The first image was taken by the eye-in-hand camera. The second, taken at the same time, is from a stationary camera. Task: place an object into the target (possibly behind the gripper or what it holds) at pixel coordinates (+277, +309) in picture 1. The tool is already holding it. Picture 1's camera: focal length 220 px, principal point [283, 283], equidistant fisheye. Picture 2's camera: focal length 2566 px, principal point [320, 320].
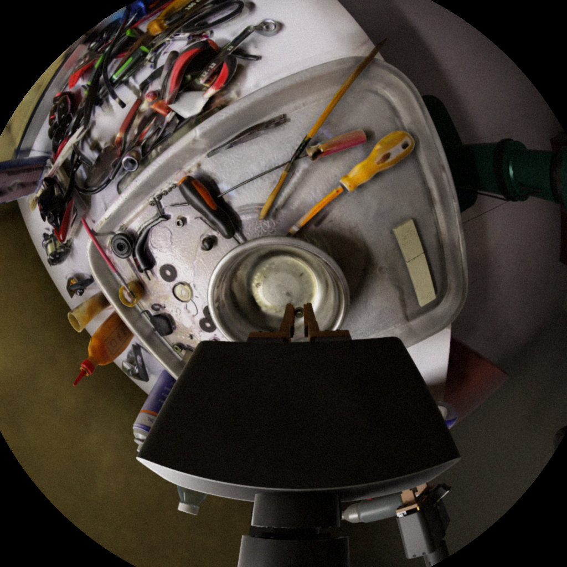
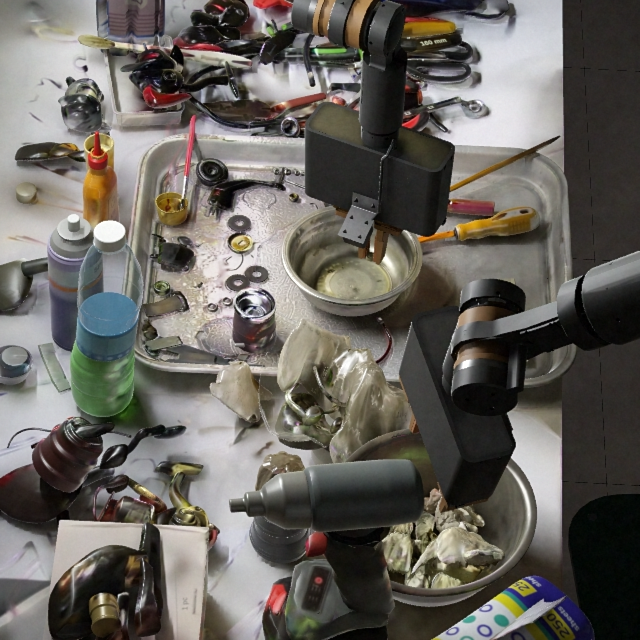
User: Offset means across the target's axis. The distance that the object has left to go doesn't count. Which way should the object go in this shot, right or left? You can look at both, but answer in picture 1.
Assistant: It should go left.
